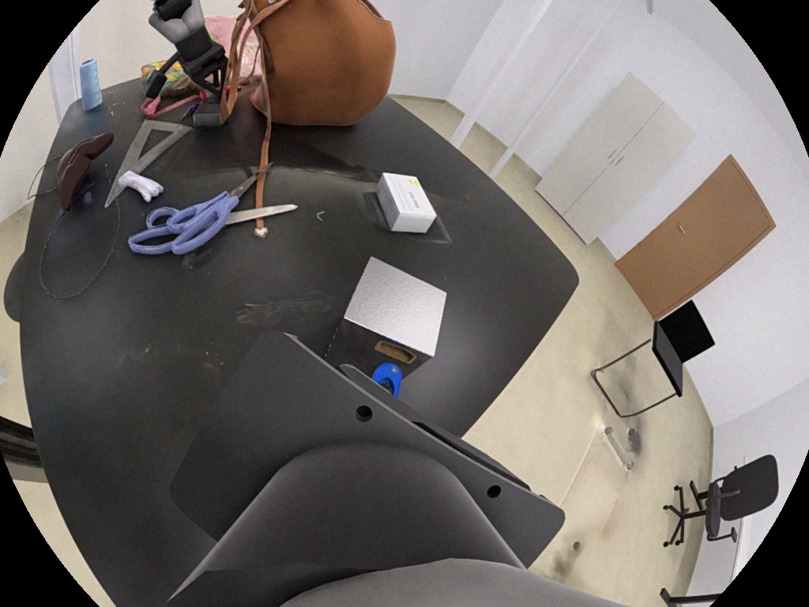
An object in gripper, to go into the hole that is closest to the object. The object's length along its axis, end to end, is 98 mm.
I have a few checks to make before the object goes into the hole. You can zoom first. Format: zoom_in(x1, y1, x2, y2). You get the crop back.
zoom_in(340, 330, 440, 430)
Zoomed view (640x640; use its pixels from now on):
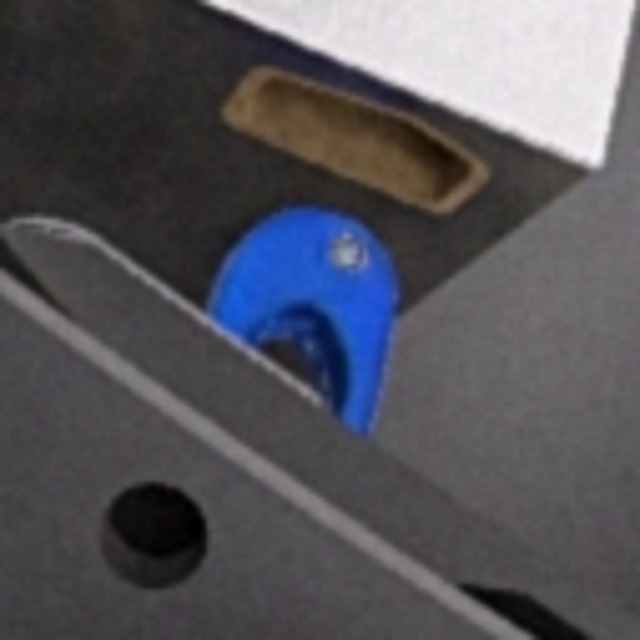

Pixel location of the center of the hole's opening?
[359, 139]

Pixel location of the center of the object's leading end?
[330, 227]

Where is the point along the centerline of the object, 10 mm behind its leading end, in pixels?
[304, 311]

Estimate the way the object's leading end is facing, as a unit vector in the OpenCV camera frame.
[0.23, -0.72, 0.66]

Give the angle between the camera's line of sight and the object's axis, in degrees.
61.2

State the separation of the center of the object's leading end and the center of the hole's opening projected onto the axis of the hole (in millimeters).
10.6

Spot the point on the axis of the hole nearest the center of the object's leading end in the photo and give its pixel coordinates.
[333, 228]

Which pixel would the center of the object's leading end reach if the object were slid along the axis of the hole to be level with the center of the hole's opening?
[356, 138]

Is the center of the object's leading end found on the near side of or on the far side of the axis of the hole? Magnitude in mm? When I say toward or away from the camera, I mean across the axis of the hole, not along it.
0.0 mm

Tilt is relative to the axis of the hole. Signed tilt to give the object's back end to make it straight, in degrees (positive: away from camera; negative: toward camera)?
+3.7°
